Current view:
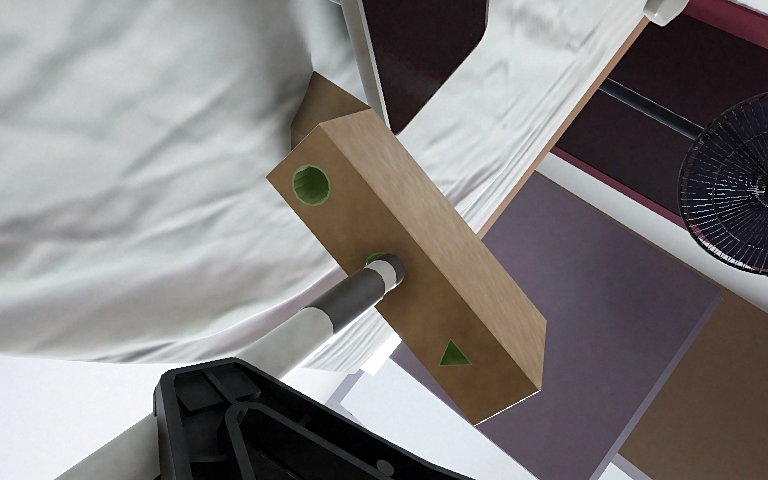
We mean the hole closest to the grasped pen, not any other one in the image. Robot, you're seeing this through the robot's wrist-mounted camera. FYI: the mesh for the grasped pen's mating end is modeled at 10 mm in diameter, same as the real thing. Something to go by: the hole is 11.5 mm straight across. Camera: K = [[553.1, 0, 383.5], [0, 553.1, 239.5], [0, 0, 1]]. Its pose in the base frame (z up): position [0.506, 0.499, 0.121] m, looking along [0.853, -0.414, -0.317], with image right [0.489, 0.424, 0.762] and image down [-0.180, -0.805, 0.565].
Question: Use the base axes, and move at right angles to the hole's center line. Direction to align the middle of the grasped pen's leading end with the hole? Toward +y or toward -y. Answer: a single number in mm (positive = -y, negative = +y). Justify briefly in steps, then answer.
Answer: Move to the right ≈ -3.0 mm, along [0.21, 0.44, 0.87]
Move toward the bottom of the picture ≈ 2.3 mm, along [0.10, -0.90, 0.43]
y: -3.0 × 0.44 + 2.3 × -0.9 = -3.4 mm
Answer: 3.4
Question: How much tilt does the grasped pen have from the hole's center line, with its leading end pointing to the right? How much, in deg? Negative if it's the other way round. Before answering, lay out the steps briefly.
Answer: Leading end at (390, 268)
50 mm back along its center line: (307, 332)
If it were straight, that would be at (320, 353)
The difference has a component of 13.1 px to the left
At about 4.46 px/mm, that's 13.1 / 4.46 = 2.9 mm
Its rear end leans asin(2.9 / 50) = 3° that way, so its leading end points to the right
Answer: 3
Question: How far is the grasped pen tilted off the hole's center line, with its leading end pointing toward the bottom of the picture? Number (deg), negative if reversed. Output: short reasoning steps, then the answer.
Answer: Leading end at (390, 268)
50 mm back along its center line: (307, 332)
If it were straight, that would be at (320, 353)
The difference has a component of 17.9 px toward the top of the picture
At about 4.26 px/mm, that's 17.9 / 4.26 = 4.2 mm
Its rear end leans asin(4.2 / 50) = 5° that way, so its leading end points toward the bottom of the picture
Answer: 5
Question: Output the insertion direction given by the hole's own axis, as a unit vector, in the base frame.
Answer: [0.97, 0.00, -0.23]
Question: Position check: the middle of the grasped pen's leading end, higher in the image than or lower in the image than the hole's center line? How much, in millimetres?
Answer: higher, 2.3 mm
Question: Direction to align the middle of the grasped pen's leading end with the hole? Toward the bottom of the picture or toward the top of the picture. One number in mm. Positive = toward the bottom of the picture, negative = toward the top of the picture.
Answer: 2.3
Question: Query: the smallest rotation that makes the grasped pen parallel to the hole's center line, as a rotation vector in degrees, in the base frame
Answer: [1, 5, 3]
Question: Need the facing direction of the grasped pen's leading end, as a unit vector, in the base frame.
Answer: [0.99, -0.05, -0.14]
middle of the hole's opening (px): (383, 271)
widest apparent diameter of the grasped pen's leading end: 34 px
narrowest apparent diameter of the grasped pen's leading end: 30 px
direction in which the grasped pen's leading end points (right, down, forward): [0.35, -0.22, 0.91]
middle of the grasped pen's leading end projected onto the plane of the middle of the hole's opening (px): (392, 265)
